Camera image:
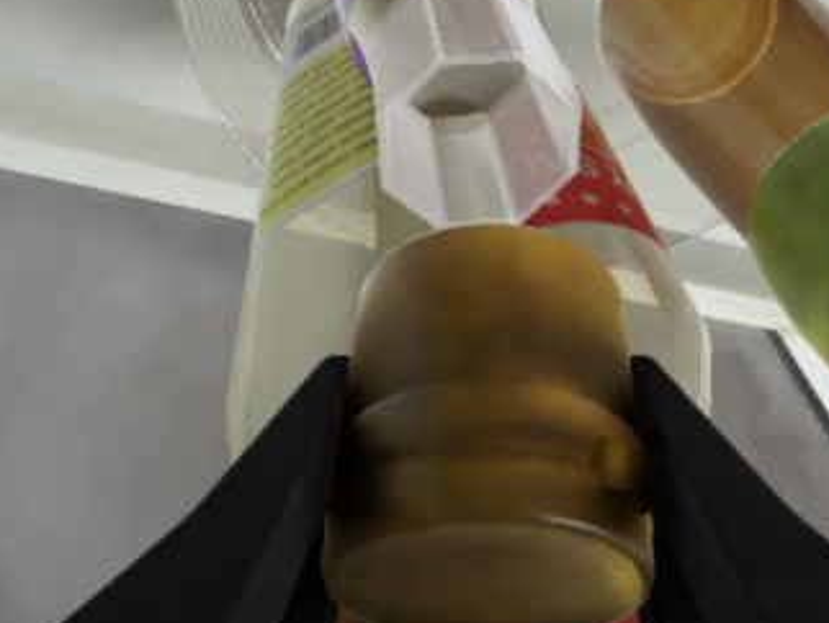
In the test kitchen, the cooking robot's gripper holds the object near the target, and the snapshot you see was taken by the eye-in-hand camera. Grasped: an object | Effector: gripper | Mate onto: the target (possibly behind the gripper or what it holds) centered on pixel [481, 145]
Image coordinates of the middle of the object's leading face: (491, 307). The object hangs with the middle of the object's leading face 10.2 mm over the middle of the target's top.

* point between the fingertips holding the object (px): (488, 394)
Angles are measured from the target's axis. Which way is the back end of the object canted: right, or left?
It's canted left.
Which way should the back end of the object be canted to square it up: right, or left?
It should be canted right.
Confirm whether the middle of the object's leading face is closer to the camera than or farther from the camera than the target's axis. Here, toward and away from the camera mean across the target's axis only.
farther
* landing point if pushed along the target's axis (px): (480, 257)
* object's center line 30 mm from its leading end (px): (487, 557)
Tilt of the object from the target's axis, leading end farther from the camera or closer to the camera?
closer
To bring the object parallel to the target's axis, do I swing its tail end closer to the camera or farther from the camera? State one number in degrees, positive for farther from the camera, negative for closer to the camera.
-12
